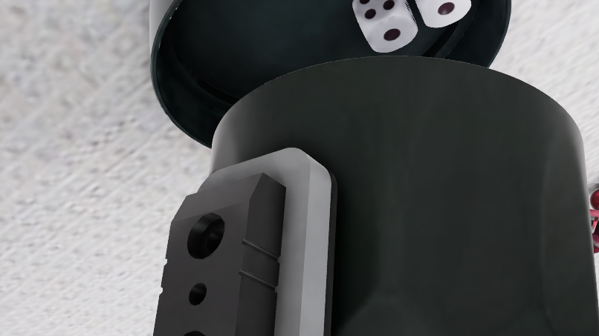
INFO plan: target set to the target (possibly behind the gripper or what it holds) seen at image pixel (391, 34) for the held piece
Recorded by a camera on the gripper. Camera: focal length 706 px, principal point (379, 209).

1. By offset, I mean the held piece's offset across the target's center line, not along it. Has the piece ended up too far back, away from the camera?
No

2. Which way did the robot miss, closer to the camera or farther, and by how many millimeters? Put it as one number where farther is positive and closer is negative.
-2 mm

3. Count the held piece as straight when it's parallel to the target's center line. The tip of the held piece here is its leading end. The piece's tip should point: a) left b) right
a

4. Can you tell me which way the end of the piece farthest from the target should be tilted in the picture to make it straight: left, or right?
Right

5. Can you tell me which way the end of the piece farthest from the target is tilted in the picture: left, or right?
Left

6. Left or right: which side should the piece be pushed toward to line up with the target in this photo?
right

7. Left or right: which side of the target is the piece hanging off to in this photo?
left

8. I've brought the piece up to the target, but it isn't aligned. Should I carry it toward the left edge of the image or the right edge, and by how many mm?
The right edge, 9 mm
